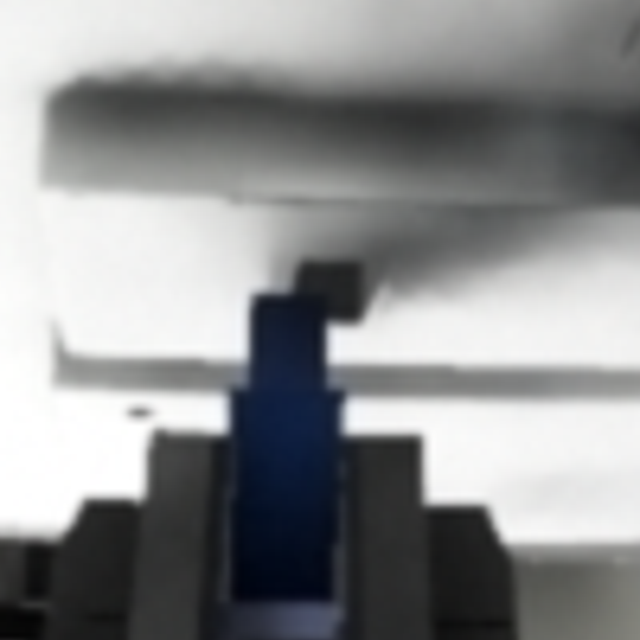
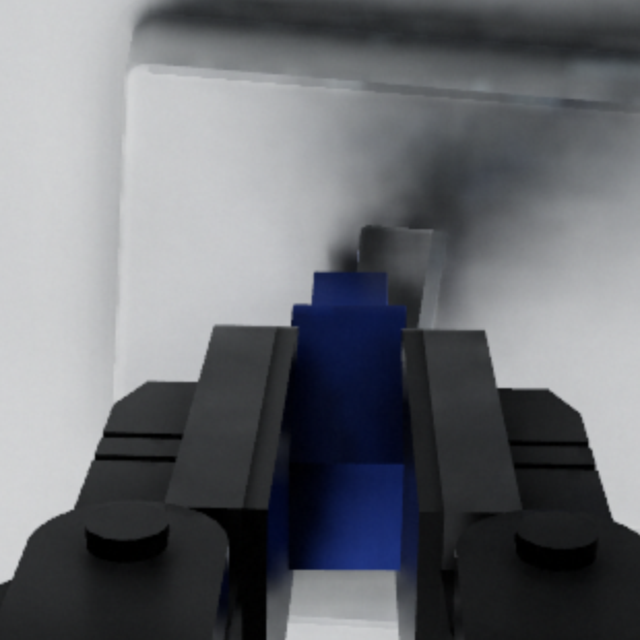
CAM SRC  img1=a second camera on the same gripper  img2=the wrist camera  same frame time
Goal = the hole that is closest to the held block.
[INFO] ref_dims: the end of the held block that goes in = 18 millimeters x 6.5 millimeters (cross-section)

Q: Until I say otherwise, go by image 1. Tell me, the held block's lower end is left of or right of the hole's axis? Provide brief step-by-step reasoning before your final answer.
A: Leading end at [290, 344], hole at [334, 295]
Gap along the axis ≈ 3.9 mm
Pushed straight in, it lands at [290, 302]
Its miss has a component of 43.7 px left
Scale that way ≈ 11.31 px/mm
Offset = 43.7 / 11.31 = 3.9 mm
Final answer: left
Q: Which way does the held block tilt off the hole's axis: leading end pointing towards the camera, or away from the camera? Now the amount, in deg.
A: away, 14°
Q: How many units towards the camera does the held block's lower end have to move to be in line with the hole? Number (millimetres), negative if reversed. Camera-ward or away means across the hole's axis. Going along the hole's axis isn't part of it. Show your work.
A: Image 1: leading end at [290, 344], hole at [334, 295]
Image 2: leading end at [349, 363], hole at [392, 315]
Let g be the gap along the axis, d the offset away from image 1's camera, and s the offset to the right in image 1
s ≈ -3.9 mm
In image 1 it looks 4.4 mm out along the axis: 0.96 g + 0.28 d = 4.4
In image 2 it looks 4.2 mm out along the axis: 0.63 g + 0.77 d + 0.03 s = 4.2
Solving: g = 3.9 mm, d = 2.4 mm
Final answer: 2.4
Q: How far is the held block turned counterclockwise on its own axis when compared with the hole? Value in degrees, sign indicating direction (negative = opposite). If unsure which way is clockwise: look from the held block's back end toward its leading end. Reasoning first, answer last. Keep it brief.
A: Across its leading end, its midline runs from [253, 344] to [326, 345]
Matched to the hole, that would run from [253, 342] to [326, 347]
So it's rolled about 5° counterclockwise
Final answer: 5
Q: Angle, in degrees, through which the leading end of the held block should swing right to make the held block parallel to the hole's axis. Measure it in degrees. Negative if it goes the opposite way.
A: -1
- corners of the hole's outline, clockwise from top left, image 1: [300, 260], [392, 263], [363, 325], [282, 323]
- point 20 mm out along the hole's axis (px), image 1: [333, 520]
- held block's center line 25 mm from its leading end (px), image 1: [282, 611]
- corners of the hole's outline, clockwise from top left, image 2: [361, 225], [447, 232], [421, 398], [340, 393]
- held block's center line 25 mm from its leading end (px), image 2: [345, 510]
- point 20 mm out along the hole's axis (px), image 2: [396, 469]
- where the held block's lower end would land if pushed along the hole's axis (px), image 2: [350, 335]
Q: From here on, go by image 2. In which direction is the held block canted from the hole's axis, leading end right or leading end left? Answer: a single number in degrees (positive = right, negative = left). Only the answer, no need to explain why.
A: 0
